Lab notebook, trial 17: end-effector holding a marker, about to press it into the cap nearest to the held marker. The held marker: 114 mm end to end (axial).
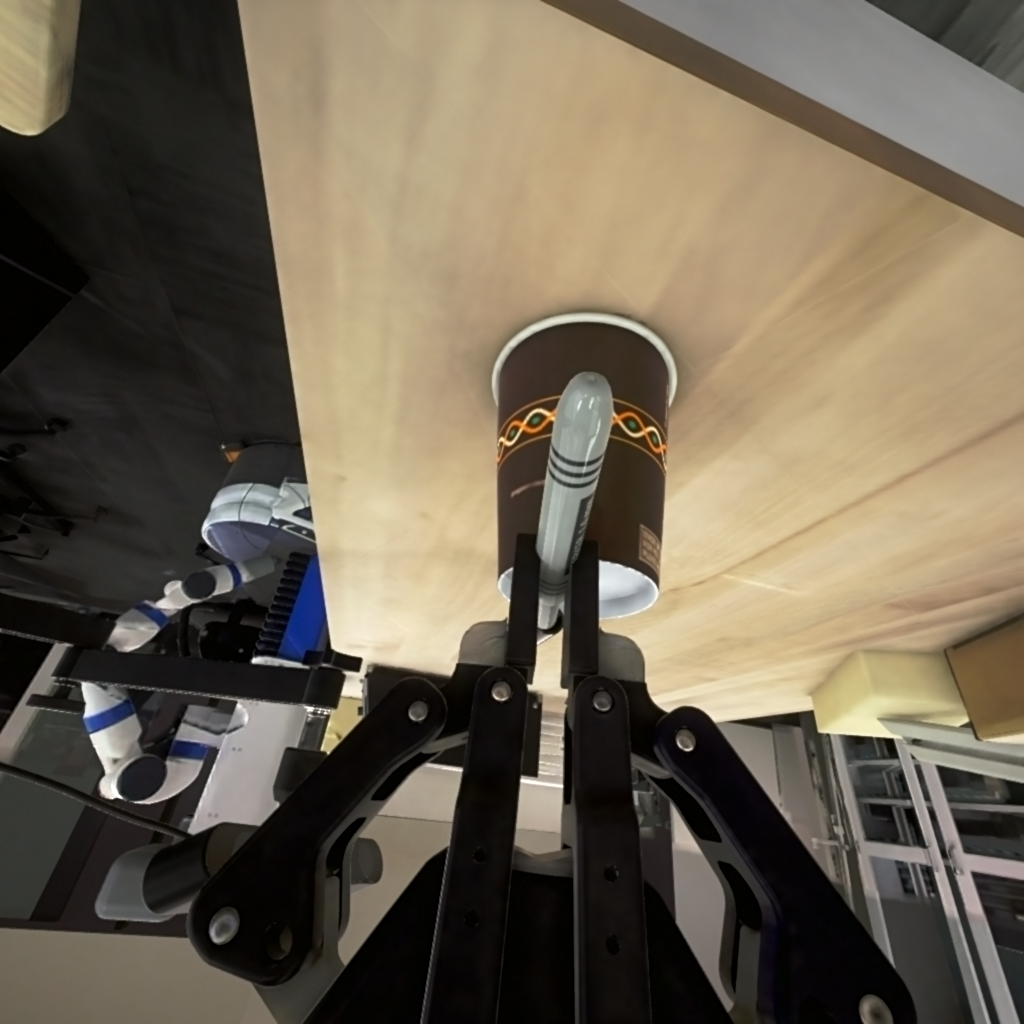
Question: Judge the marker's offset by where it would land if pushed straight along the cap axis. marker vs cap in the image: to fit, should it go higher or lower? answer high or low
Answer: high
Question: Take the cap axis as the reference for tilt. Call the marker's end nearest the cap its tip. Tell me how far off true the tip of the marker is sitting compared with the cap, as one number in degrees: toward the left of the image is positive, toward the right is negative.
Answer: -18°
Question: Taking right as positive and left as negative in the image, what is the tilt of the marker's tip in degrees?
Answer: 18°
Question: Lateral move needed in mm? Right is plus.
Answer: 6.7 mm
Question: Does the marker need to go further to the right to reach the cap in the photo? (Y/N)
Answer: Y
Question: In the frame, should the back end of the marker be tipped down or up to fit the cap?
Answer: down
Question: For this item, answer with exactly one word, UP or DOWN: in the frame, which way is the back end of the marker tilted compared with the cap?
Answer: UP
